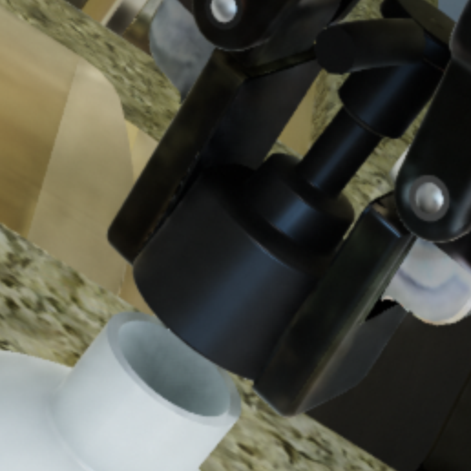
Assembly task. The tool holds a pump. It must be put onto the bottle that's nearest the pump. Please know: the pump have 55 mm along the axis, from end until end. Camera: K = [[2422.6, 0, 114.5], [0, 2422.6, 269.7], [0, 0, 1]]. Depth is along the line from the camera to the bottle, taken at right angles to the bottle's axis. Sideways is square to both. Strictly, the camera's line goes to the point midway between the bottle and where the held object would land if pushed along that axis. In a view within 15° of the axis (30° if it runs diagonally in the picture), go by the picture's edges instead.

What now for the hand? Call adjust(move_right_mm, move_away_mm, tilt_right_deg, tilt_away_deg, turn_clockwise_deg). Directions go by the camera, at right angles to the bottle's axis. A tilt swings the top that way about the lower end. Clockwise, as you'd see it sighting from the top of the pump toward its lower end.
adjust(0.4, 2.7, 0, -4, 0)
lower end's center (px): (209, 319)
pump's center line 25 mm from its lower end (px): (310, 189)
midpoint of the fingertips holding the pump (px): (225, 317)
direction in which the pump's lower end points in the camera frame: [-0.56, 0.74, 0.37]
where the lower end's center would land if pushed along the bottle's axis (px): (168, 372)
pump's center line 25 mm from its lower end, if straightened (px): (307, 192)
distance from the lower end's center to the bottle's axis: 2.7 mm
